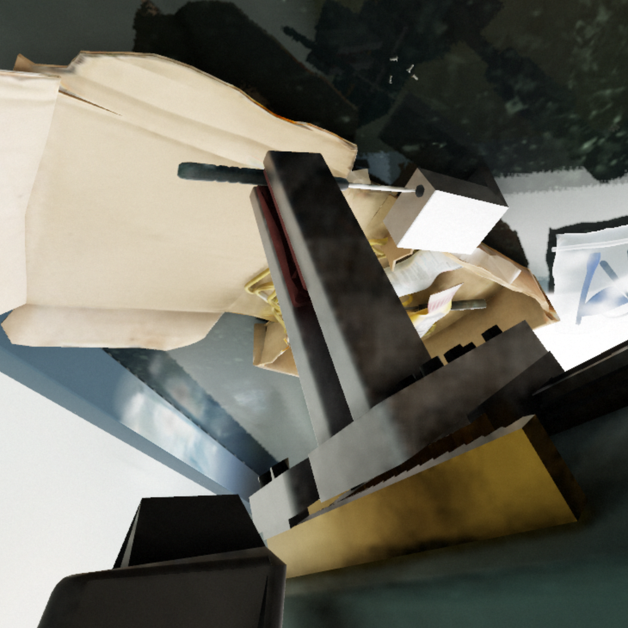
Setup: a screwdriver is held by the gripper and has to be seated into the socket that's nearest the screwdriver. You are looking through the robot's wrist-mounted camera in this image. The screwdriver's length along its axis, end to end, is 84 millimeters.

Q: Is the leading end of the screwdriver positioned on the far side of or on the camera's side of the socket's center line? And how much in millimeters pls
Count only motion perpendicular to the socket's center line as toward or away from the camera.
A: Camera's side, 0.3 mm
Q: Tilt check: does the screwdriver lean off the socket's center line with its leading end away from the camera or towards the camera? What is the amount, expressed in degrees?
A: 0°
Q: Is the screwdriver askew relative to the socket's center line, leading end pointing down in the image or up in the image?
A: Up
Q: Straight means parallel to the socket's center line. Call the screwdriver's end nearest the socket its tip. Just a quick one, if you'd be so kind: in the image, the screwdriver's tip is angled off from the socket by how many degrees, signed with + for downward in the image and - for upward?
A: -6°
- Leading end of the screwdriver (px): (414, 190)
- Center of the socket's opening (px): (419, 191)
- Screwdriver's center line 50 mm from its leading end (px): (298, 180)
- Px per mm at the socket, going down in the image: 2.4
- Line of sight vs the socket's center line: 48°
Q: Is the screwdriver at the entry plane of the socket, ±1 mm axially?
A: No
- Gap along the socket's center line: 3.1 mm
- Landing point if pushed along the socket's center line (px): (420, 191)
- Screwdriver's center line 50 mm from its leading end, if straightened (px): (301, 164)
